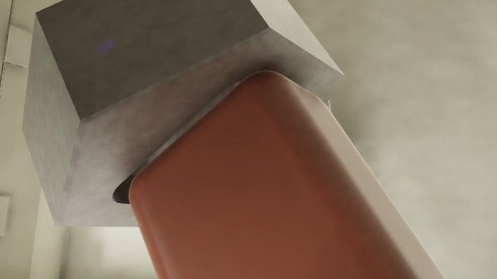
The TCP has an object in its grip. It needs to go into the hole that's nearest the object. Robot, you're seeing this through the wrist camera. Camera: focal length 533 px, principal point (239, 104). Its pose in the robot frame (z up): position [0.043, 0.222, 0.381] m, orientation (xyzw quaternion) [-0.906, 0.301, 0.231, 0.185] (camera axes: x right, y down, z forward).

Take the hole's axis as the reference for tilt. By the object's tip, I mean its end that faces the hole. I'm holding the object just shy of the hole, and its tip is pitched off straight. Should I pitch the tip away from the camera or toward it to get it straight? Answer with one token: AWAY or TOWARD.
TOWARD

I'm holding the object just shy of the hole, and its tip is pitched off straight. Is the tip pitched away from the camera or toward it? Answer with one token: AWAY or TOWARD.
AWAY

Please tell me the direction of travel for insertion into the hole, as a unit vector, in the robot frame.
[0.00, 1.00, 0.00]

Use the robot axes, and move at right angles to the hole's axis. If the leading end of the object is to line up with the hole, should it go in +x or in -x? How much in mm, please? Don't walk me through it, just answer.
-x, 7 mm

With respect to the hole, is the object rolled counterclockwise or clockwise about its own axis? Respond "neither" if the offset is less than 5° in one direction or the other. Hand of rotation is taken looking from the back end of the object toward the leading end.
neither

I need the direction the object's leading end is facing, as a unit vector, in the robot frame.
[0.00, 1.00, -0.07]

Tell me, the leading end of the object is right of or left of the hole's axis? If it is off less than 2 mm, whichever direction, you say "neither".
right

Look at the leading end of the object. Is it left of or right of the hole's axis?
right

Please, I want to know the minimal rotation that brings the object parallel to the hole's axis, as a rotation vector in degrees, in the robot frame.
[4, 0, 0]

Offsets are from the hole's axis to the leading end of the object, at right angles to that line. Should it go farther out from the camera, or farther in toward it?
Farther out from the camera, 6 mm.

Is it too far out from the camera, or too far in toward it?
Too far in toward the camera, 6 mm.

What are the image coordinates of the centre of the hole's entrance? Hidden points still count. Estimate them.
(207, 149)

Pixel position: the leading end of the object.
(219, 134)

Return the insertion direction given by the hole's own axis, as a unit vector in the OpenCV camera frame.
[-0.46, -0.75, 0.48]

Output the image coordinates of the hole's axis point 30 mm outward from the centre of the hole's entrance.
(257, 239)

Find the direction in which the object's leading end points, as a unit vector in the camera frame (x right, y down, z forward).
[-0.42, -0.73, 0.53]

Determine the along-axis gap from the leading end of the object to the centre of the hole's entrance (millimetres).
1 mm

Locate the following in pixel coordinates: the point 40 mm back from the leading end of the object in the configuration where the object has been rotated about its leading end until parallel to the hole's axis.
(292, 262)

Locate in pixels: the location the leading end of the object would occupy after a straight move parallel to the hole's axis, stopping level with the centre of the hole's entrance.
(218, 132)
